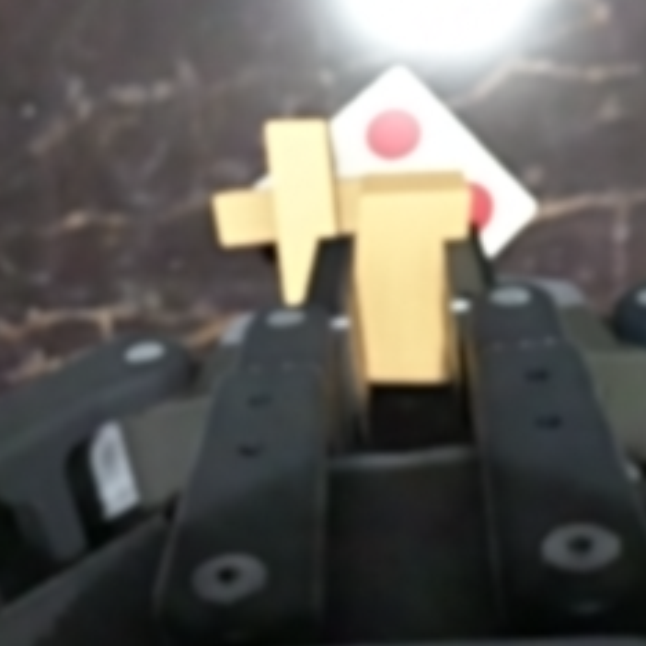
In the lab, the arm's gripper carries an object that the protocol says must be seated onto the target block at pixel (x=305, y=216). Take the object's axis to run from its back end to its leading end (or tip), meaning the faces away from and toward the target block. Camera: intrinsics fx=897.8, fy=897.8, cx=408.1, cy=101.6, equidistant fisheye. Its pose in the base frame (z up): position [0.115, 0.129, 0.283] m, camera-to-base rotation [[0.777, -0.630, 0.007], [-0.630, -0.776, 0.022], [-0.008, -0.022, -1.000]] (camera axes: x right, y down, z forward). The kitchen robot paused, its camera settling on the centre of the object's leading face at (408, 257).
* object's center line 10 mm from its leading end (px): (407, 279)
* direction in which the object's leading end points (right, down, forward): [0.00, -0.22, 0.98]
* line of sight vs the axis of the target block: 9.3°
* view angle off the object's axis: 22.5°
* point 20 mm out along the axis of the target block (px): (292, 226)
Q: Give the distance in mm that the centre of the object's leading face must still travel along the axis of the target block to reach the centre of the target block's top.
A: Unclear from nearly end-on: roughly 21 to 41 mm. A look from the side would settle it.
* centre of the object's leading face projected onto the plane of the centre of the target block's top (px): (409, 236)
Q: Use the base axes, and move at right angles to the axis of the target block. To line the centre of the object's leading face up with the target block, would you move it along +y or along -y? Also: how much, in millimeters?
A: 17.8 mm +y
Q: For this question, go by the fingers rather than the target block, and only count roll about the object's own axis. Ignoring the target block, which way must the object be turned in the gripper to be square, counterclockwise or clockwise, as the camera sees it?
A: It must be turned counterclockwise in the gripper.
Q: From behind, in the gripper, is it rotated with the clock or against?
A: with
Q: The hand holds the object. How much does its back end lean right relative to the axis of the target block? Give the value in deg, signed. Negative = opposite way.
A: 0.4
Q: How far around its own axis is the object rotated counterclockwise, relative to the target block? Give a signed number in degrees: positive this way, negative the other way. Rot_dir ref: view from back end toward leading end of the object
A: -10.1
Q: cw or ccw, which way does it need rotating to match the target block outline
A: ccw
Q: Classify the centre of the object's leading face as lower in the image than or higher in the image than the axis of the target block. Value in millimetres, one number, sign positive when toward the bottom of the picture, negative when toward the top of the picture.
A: 4.4
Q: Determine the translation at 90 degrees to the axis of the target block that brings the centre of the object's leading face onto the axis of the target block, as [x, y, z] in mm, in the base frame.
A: [-15.0, 17.8, 0.0]
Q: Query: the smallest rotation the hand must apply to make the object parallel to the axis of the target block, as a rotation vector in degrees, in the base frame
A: [-11, 8, 0]
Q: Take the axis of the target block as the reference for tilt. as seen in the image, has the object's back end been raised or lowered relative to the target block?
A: it's been lowered.
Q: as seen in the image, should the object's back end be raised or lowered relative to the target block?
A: it should be raised.
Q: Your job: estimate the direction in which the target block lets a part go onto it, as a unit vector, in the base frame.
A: [0.00, 0.00, -1.00]
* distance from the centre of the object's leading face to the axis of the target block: 23.2 mm
